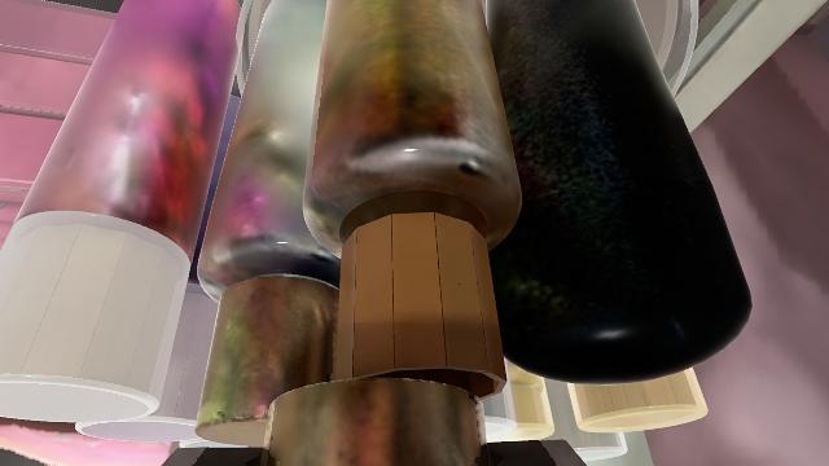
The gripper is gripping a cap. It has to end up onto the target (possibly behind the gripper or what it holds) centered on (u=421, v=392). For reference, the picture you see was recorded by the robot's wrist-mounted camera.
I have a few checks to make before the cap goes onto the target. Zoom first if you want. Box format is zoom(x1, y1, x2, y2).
zoom(120, 66, 520, 466)
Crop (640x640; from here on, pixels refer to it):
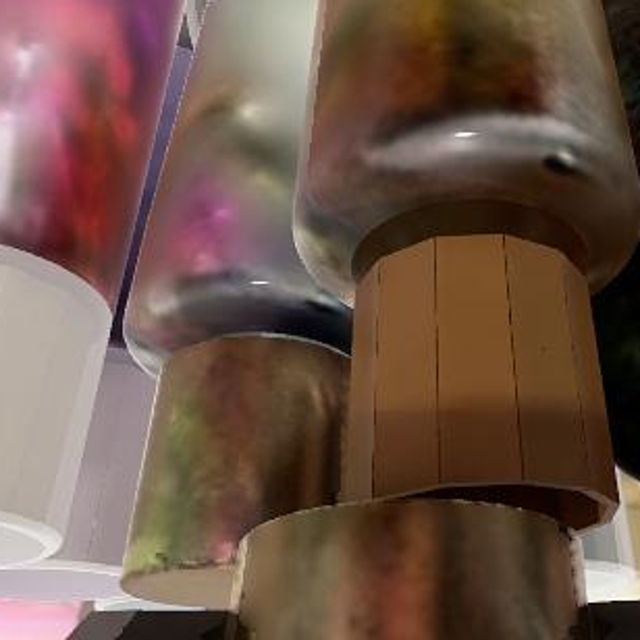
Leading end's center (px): (413, 551)
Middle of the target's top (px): (483, 521)
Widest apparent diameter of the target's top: 273 px
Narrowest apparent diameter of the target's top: 67 px
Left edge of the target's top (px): (344, 528)
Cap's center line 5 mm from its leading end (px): (412, 596)
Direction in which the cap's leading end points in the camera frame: [-0.03, -0.81, 0.58]
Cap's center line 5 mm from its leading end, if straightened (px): (413, 597)
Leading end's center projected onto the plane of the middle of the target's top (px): (412, 520)
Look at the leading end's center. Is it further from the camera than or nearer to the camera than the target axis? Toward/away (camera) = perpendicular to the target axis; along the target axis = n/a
Nearer
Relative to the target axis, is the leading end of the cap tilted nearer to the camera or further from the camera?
Further
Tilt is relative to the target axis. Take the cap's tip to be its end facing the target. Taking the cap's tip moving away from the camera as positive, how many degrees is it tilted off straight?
3°
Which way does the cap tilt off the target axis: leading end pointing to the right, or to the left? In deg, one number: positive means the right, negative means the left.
1
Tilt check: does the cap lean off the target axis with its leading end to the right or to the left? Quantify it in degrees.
1° right
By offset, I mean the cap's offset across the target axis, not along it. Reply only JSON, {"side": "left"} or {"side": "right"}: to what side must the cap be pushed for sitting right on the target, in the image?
{"side": "right"}
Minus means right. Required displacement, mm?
-8.6 mm
